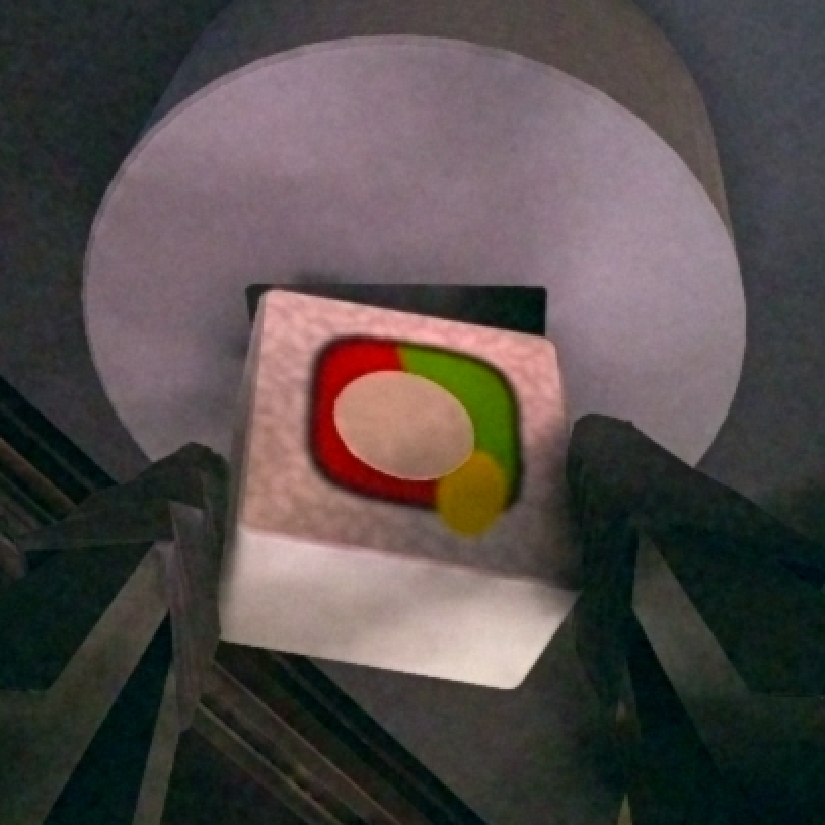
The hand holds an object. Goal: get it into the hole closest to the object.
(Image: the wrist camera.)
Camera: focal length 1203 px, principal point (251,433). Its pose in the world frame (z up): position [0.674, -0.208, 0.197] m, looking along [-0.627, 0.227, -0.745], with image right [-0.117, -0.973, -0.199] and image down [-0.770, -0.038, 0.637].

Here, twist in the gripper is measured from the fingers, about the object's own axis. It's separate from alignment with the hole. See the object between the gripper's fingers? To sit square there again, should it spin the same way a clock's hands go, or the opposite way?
It should spin the opposite way to a clock's hands, by 14°.

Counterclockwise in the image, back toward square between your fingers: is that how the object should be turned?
Yes

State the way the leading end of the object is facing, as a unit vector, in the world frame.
[0.16, 0.08, -0.98]

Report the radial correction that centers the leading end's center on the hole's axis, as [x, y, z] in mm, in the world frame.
[-2.3, 0.2, 0.0]

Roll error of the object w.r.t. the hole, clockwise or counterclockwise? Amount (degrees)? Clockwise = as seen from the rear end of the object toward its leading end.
Clockwise, 17°

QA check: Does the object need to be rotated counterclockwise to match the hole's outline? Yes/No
Yes

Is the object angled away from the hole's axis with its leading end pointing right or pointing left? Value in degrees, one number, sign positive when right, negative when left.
-6

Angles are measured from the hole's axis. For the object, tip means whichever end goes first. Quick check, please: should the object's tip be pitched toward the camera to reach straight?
No

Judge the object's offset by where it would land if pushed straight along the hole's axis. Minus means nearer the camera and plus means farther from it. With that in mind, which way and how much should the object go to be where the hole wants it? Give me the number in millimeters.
+2.3 mm

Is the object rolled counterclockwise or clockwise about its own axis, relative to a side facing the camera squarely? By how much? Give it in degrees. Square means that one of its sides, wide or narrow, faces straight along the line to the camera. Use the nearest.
Clockwise, 13°

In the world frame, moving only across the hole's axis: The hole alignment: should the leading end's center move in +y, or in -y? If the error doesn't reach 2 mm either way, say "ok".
ok

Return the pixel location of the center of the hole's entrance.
(395,356)

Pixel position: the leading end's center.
(391,367)

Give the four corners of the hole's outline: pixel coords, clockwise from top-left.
(244,282), (547,285), (541,427), (263,417)

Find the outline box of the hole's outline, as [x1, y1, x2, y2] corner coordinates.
[244, 282, 547, 427]

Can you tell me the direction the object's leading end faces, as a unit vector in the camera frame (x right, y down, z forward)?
[0.09, -0.75, 0.65]

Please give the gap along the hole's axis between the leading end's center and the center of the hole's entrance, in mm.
5.7 mm

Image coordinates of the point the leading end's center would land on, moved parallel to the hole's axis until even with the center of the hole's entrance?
(396,341)
